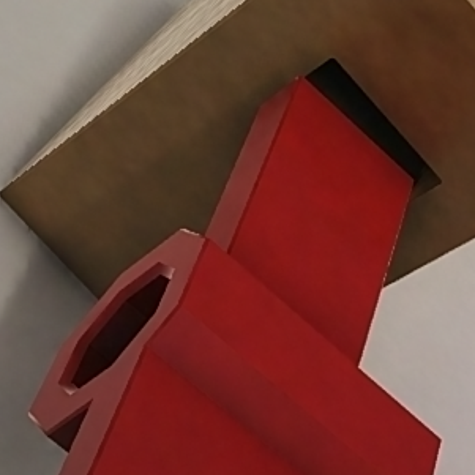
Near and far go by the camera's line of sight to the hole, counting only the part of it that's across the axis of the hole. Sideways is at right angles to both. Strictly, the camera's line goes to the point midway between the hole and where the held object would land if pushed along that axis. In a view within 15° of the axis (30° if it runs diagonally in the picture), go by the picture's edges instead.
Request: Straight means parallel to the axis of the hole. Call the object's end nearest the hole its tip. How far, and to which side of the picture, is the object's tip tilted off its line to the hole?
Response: 11° to the left
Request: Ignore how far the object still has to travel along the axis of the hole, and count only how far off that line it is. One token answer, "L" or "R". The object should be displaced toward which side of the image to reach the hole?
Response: R
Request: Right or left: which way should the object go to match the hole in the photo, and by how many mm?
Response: Right, 2 mm
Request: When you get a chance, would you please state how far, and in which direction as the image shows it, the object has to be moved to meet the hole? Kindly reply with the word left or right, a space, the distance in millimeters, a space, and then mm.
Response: right 2 mm
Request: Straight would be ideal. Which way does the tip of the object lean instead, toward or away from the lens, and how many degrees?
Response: Away from the lens, 7°
